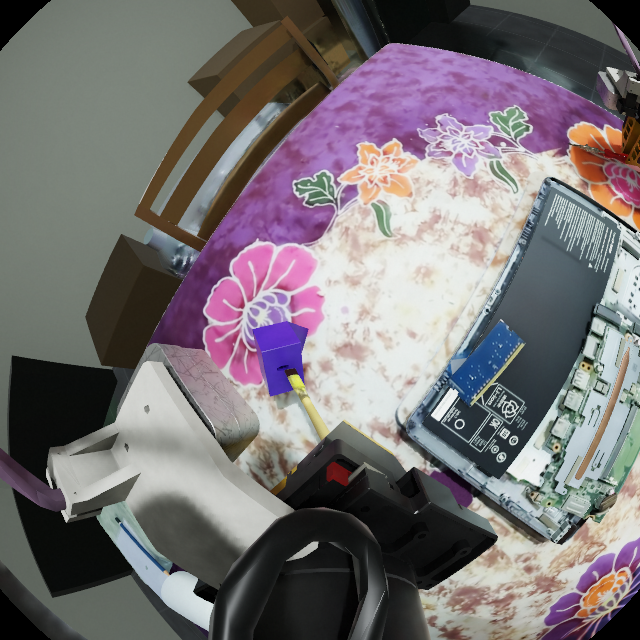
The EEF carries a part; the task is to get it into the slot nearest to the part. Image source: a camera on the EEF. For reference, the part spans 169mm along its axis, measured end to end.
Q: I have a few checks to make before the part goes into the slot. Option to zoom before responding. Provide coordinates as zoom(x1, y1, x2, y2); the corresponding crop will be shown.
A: zoom(250, 320, 350, 420)
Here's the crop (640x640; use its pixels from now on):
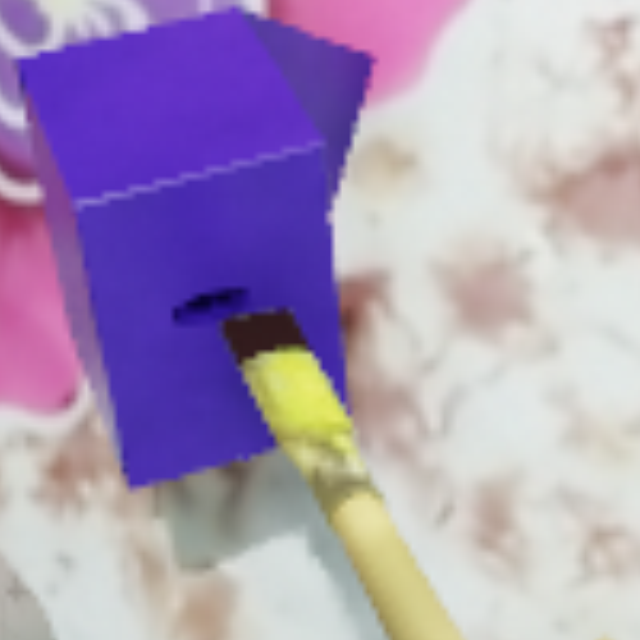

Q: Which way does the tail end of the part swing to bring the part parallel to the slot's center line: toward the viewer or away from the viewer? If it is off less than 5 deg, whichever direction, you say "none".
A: none

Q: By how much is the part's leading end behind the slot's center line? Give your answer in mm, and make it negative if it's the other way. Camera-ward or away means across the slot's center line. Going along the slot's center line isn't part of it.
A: 1.5
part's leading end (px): (254, 318)
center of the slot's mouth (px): (211, 307)
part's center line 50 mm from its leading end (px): (385, 566)
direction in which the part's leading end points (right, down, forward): [-0.37, -0.42, 0.82]
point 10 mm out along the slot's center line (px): (233, 351)
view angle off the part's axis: 39 deg
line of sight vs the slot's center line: 39 deg
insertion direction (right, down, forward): [-0.38, -0.44, 0.81]
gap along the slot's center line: 4.2 mm
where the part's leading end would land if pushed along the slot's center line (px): (244, 300)
